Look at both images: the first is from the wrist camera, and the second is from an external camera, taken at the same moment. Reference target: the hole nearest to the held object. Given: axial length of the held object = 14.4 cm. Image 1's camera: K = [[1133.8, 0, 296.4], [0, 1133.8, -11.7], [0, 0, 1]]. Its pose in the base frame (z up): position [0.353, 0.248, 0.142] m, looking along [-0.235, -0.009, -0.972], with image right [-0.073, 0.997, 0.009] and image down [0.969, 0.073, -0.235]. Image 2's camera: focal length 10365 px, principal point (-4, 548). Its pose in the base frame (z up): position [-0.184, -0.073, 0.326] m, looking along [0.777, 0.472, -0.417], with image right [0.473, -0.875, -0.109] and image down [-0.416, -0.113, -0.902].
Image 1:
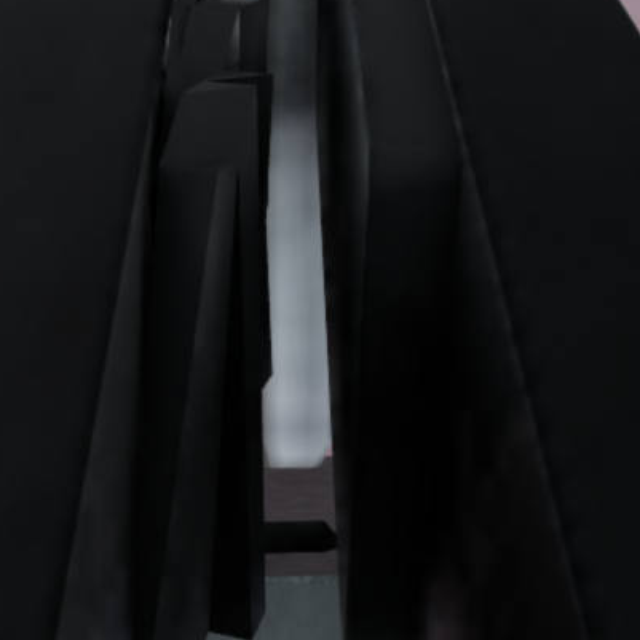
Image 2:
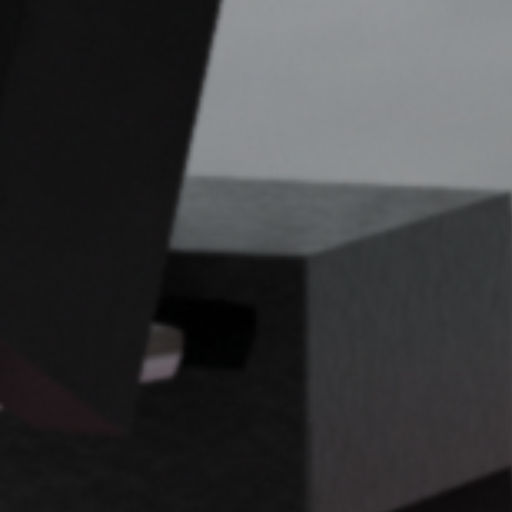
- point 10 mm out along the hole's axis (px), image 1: (277, 414)
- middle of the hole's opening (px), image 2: (193, 332)
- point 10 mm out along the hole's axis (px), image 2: (134, 351)

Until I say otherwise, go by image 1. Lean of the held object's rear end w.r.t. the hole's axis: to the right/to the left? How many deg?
right, 1 degree
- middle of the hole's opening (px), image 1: (279, 536)
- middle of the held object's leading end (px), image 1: (286, 457)
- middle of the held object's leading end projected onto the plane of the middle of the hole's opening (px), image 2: (184, 335)

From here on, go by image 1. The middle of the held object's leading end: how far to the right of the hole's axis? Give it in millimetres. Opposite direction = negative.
0.7

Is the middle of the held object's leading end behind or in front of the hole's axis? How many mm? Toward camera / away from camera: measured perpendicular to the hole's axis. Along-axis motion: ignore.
behind, 0.2 mm
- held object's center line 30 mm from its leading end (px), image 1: (288, 87)
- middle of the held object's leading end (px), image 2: (146, 347)

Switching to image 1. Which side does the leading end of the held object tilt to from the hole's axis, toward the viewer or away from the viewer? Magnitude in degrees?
away, 3 degrees
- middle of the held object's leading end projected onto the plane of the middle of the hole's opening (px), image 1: (287, 535)
